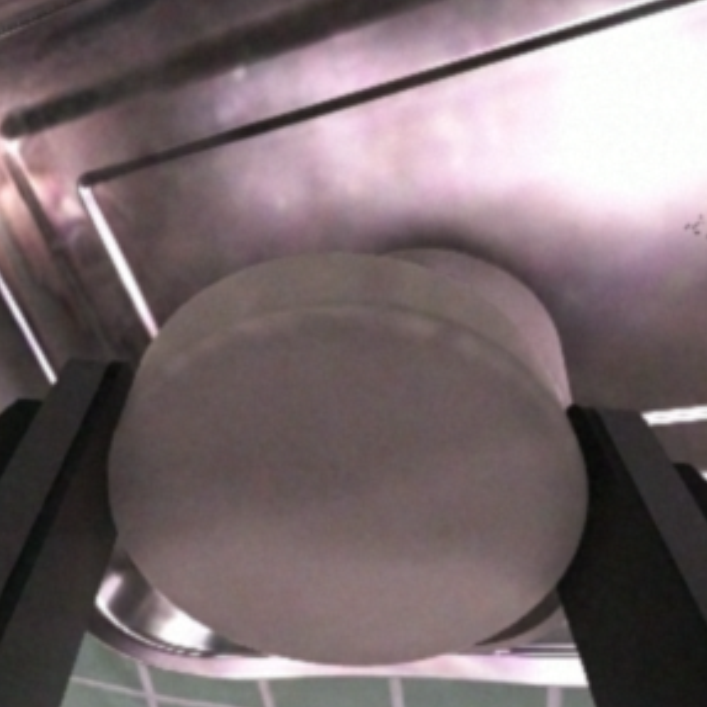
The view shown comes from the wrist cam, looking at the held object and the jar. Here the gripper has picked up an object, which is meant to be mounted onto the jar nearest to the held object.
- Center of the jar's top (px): (415, 541)
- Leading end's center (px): (338, 436)
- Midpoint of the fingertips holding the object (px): (338, 461)
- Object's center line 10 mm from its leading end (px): (340, 502)
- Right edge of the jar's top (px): (589, 586)
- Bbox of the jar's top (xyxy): [260, 410, 591, 655]
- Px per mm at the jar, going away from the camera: 5.0
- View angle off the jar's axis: 50°
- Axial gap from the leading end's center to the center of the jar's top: 5.7 mm
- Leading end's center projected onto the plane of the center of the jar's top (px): (346, 405)
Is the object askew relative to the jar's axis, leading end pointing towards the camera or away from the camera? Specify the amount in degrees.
1° away
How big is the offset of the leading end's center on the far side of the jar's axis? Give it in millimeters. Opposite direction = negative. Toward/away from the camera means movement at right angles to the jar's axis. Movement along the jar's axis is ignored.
-21.5
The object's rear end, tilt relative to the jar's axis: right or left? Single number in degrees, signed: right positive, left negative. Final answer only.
10
